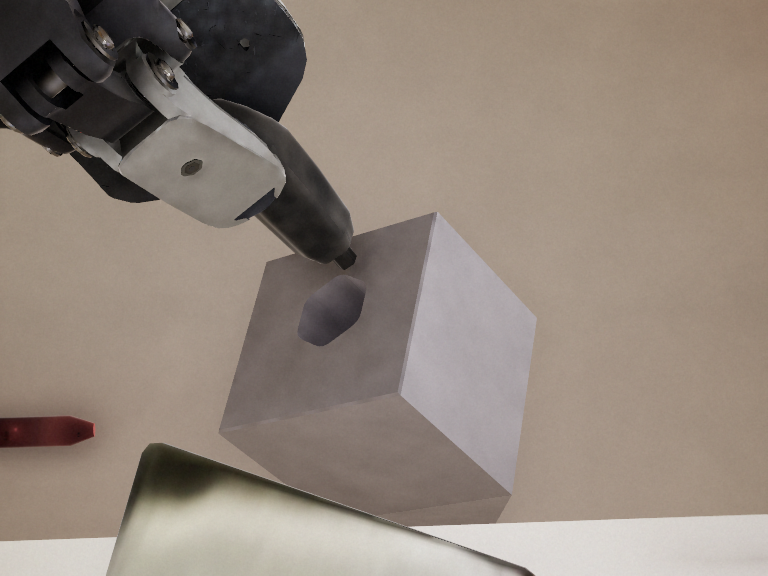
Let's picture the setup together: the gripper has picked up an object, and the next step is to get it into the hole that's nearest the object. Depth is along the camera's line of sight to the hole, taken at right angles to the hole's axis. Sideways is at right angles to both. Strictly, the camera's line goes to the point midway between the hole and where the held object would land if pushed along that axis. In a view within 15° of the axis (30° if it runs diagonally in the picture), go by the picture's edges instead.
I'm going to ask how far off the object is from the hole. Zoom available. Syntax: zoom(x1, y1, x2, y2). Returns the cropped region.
zoom(220, 160, 520, 460)
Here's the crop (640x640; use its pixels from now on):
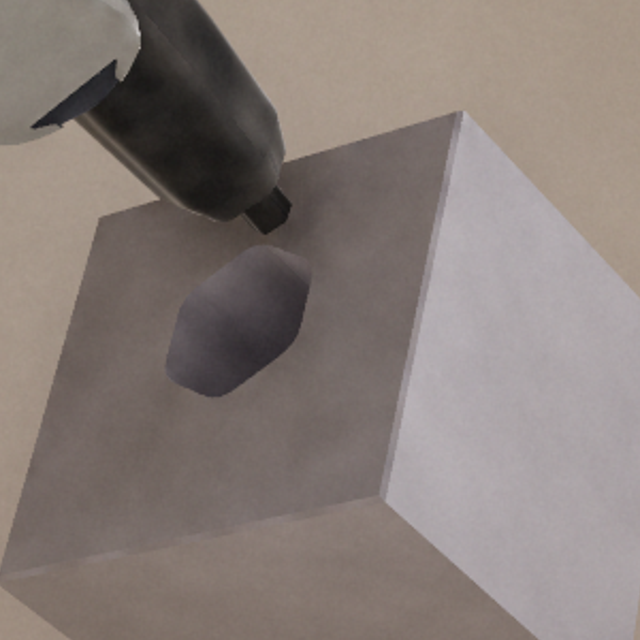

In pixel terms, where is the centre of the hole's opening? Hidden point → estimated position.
(238, 319)

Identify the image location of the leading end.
(271, 215)

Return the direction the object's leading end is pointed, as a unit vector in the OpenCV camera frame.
[0.52, 0.60, 0.61]

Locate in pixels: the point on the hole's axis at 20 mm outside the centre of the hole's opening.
(130, 221)

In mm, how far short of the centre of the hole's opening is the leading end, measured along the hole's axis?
2.7 mm

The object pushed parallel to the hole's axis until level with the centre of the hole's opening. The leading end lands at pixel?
(285, 228)

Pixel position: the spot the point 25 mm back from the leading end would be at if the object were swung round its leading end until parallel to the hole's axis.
(138, 87)
